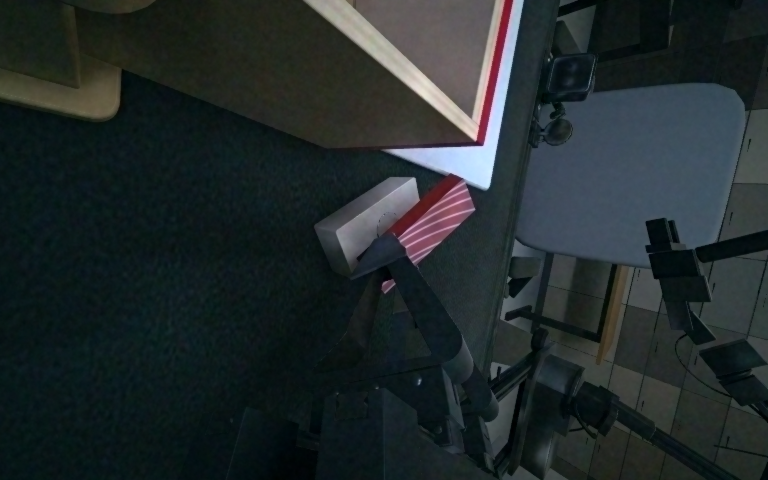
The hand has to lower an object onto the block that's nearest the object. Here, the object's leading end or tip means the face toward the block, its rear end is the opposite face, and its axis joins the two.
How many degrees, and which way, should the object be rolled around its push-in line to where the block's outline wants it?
18° clockwise.
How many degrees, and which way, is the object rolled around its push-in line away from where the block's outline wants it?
18° counterclockwise.
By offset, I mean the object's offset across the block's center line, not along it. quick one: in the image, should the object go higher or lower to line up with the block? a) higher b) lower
b
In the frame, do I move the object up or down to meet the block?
down
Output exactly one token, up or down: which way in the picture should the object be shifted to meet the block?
down
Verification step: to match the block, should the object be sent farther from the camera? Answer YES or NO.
NO
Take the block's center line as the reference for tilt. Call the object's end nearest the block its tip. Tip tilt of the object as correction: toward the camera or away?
As correction, the tip should be tilted 9° toward the camera.
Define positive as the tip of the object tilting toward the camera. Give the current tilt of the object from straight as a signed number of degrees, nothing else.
-9
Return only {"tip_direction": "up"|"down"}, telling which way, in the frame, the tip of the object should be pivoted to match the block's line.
{"tip_direction": "down"}
